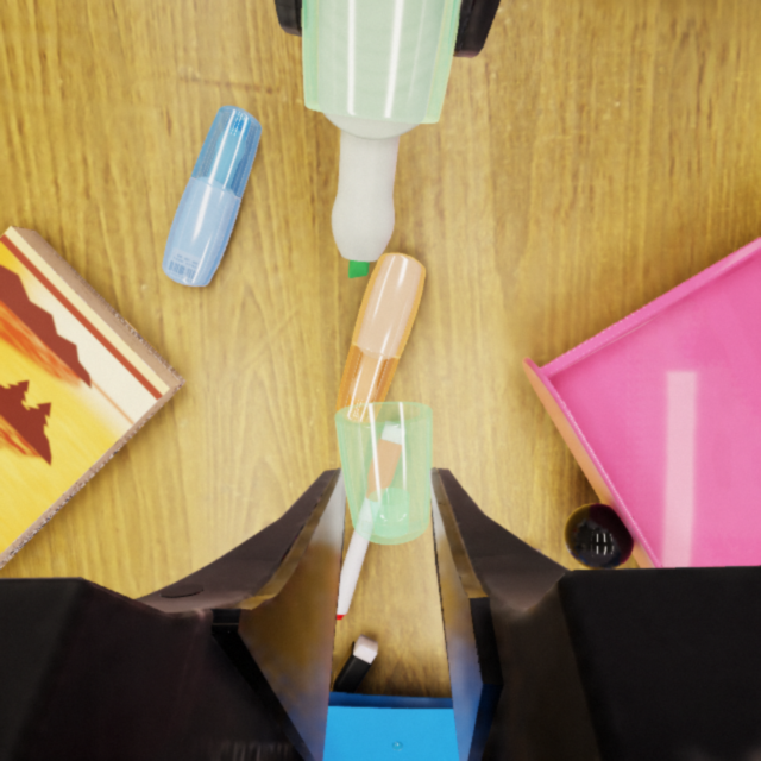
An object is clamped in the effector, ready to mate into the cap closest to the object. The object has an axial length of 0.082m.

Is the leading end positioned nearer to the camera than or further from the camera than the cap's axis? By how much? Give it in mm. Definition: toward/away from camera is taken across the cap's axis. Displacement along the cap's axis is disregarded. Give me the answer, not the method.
8.0 mm nearer
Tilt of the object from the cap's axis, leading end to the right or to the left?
left
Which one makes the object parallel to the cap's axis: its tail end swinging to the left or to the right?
left
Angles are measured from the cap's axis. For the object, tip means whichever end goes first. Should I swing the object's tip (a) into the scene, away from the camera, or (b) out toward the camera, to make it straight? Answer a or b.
b
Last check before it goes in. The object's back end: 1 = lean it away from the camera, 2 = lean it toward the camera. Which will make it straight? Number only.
1
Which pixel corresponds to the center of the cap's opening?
(383, 412)
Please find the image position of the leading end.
(357, 279)
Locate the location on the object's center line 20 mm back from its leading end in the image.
(365, 186)
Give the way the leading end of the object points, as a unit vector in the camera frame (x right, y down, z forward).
[-0.11, 0.83, 0.55]
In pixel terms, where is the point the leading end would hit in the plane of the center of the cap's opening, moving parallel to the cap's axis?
(369, 427)
